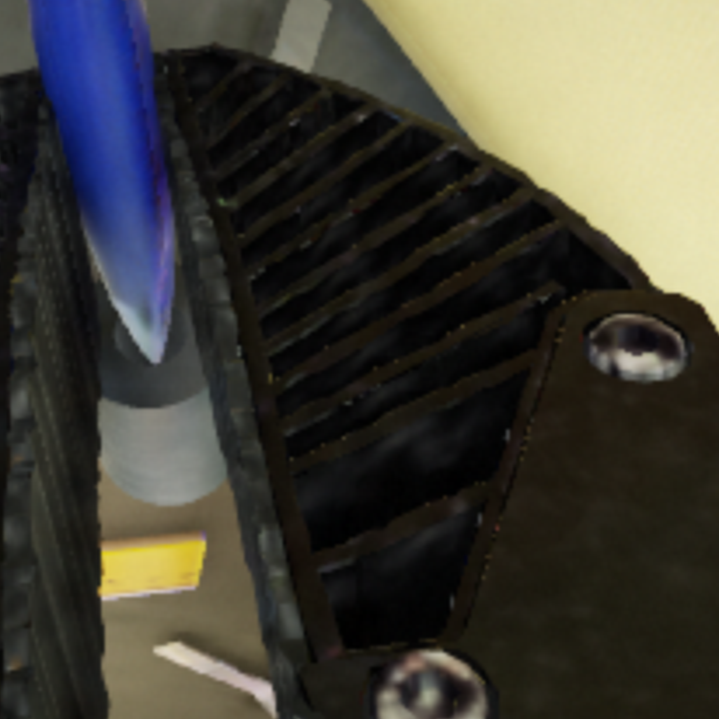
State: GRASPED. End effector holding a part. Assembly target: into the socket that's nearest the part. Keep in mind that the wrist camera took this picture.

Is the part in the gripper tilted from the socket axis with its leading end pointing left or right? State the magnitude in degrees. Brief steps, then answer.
Leading end at (155, 358)
50 mm back along its center line: (105, 97)
If it were straight, that would be at (107, 89)
The difference has a component of 3.5 px left
At about 11.8 px/mm, that's 3.5 / 11.8 = 0.3 mm
Its rear end leans asin(0.3 / 50) = 0° that way
Final answer: 0 degrees
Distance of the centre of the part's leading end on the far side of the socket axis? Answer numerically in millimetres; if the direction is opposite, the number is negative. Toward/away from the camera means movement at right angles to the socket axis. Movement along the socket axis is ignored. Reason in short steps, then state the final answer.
Leading end at (155, 358), socket at (150, 331)
Gap along the axis ≈ 4.2 mm
Pushed straight in, it lands at (158, 374)
Its miss has a component of 43.9 px toward the camera
Scale that way ≈ 7.6 px/mm
Offset = 43.9 / 7.6 = 5.8 mm
Final answer: -5.8
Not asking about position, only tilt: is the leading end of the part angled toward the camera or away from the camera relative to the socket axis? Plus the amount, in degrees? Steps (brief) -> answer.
If it were straight, the part would be seen about 27° from end-on
It's seen about 26° from end-on
Its rear end leans 27 - 26 = 1° toward the camera, so its leading end points away from the camera
Final answer: Away, 1 degree
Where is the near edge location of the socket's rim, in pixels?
(156, 364)
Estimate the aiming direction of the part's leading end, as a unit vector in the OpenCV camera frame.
[0.10, 0.60, 0.79]
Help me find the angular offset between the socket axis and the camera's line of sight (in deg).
28 degrees
